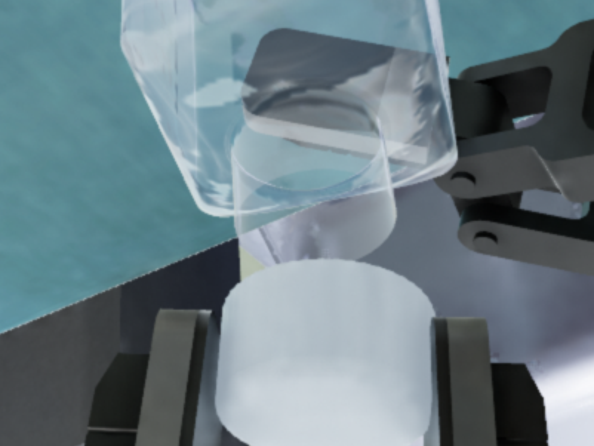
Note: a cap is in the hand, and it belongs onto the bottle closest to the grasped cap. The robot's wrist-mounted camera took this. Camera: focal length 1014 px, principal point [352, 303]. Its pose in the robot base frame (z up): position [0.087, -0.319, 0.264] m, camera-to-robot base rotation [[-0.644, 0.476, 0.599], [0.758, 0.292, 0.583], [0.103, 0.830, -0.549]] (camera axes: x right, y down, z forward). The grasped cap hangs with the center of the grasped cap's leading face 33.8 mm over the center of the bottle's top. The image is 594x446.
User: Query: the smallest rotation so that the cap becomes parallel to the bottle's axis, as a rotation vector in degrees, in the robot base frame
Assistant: [-5, -6, 0]
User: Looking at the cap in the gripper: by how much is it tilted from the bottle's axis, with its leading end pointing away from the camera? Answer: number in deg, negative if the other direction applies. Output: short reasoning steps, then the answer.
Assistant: If it were straight, the cap would be seen about 57° from end-on
It's seen about 59° from end-on
Its tail end leans 59 - 57 = 2° away from the camera, so its leading end points towards the camera
=> -2
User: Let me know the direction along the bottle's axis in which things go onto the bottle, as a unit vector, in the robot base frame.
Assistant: [0.00, 0.00, -1.00]
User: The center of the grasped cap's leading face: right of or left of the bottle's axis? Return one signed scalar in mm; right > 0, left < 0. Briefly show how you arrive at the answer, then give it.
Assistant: Leading end at [329, 317], bottle at [306, 138]
Gap along the axis ≈ 33.8 mm
Pushed straight on, it lands at [309, 136]
Its miss has a component of 2.8 px right
Scale that way ≈ 6.38 px/mm
Offset = 2.8 / 6.38 = 0.4 mm
=> 0.4
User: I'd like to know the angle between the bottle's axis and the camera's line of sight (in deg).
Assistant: 47
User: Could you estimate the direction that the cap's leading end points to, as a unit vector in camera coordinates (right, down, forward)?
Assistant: [0.02, -0.85, 0.53]
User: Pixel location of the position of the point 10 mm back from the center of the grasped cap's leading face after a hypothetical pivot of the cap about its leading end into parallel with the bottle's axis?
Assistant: [335, 380]
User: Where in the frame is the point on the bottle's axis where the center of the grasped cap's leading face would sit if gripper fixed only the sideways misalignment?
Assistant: [326, 319]
